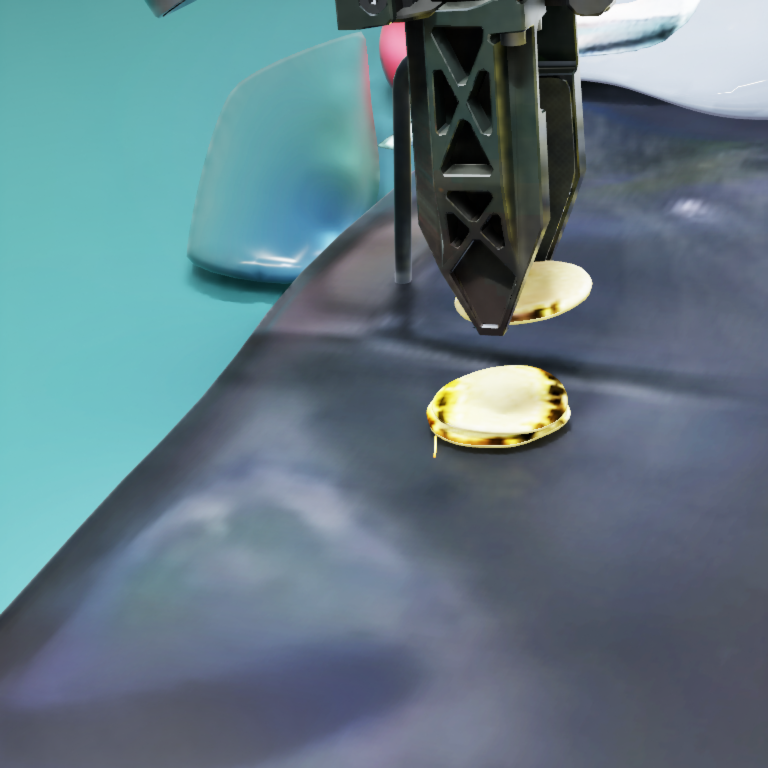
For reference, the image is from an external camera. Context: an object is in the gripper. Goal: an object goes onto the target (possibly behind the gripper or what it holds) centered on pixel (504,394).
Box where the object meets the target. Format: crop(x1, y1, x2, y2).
crop(340, 170, 700, 530)
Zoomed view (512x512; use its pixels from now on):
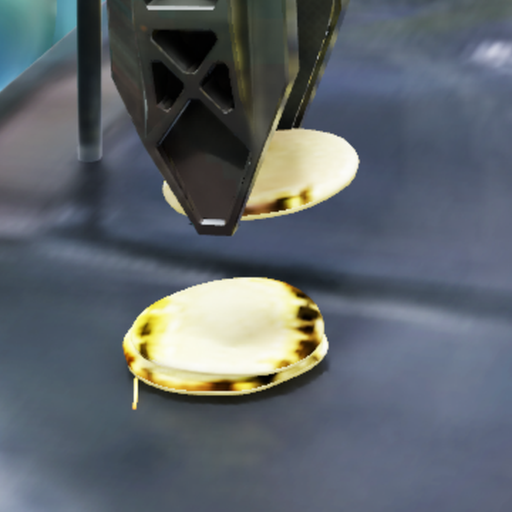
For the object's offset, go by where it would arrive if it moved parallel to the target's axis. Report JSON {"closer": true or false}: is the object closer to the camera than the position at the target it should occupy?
{"closer": true}
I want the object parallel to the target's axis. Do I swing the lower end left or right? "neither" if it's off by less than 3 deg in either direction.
Left
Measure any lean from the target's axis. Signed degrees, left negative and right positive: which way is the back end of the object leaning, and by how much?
-7°
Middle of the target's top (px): (233, 319)
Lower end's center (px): (262, 183)
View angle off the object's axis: 67 deg
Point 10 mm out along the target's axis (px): (230, 266)
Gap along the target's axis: 25 mm
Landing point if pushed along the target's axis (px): (268, 321)
